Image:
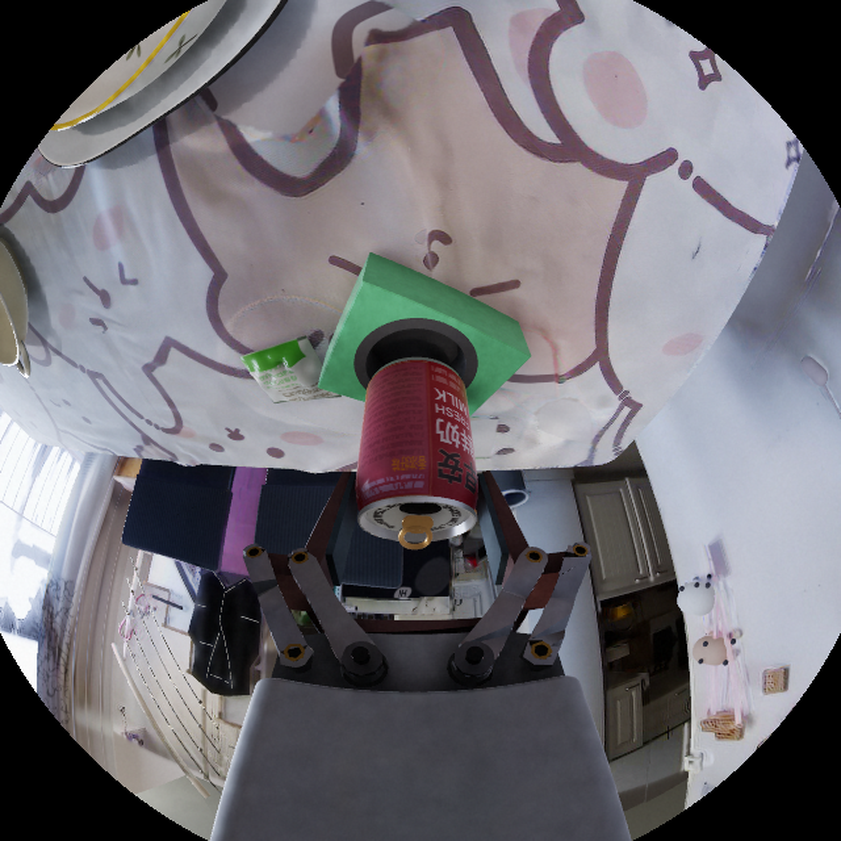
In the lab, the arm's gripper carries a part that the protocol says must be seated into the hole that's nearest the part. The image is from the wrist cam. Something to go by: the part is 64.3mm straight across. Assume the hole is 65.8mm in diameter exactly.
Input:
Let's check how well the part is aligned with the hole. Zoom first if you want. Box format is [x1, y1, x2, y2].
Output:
[240, 210, 620, 590]
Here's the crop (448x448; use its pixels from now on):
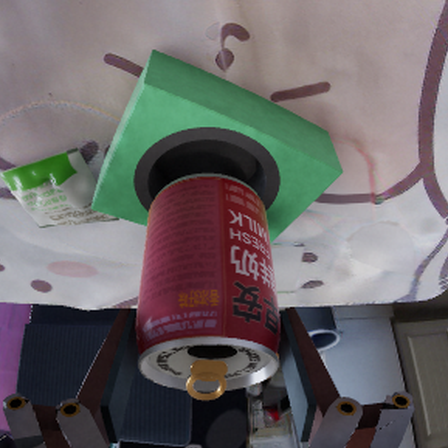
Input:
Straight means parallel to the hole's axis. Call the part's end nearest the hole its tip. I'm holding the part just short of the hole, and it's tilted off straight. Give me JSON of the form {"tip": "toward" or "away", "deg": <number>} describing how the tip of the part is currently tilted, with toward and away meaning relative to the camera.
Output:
{"tip": "away", "deg": 2}
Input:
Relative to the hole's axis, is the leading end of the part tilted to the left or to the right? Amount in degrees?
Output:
0 degrees
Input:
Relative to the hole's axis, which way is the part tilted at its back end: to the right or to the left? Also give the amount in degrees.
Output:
0 degrees
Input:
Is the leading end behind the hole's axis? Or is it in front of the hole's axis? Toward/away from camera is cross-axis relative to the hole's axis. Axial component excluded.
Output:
Behind
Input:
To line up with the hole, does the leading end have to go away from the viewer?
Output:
No
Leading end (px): [207, 215]
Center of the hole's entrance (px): [207, 186]
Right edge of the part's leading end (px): [263, 215]
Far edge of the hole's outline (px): [207, 225]
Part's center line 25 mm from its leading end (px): [207, 251]
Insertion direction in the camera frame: [-0.01, -0.80, 0.60]
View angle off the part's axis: 47 degrees
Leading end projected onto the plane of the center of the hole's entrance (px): [207, 199]
